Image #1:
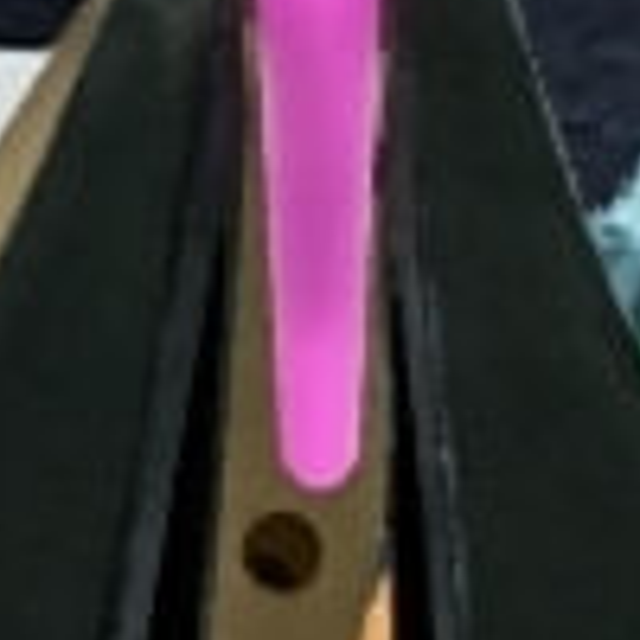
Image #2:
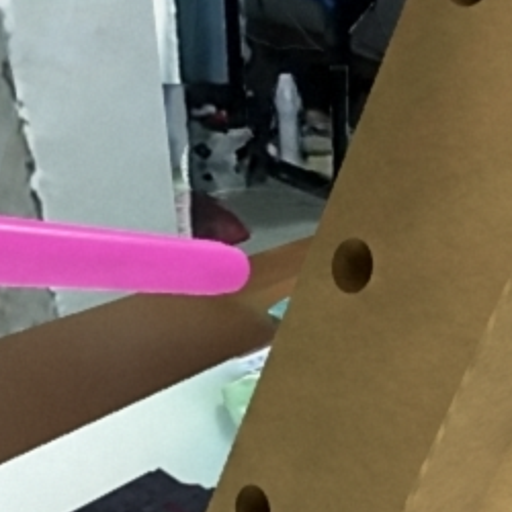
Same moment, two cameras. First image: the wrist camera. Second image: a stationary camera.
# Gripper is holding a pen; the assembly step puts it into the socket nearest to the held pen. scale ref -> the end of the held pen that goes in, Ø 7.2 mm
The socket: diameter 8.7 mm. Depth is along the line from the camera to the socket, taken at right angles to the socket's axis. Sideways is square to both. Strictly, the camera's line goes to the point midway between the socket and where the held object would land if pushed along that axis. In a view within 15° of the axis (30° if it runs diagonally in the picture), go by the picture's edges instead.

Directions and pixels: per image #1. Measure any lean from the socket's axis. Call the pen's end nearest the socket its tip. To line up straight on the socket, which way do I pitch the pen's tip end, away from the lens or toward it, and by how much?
Toward the lens, 6°
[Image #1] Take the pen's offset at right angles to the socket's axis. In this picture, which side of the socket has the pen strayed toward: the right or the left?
It has strayed toward the left.
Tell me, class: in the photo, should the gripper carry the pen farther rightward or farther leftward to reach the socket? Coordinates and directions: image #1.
It should carry it farther rightward.
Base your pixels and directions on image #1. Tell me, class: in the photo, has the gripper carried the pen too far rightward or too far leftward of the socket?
It has carried it too far leftward.
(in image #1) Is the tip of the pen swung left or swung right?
It's swung right.
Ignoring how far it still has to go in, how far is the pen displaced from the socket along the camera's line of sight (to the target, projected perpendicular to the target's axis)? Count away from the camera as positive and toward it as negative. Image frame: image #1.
+2.0 mm
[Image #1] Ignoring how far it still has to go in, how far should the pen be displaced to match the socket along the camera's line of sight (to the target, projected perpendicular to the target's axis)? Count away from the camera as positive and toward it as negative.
-2.0 mm
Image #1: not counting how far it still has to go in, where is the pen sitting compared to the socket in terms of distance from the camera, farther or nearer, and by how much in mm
farther, 2.0 mm
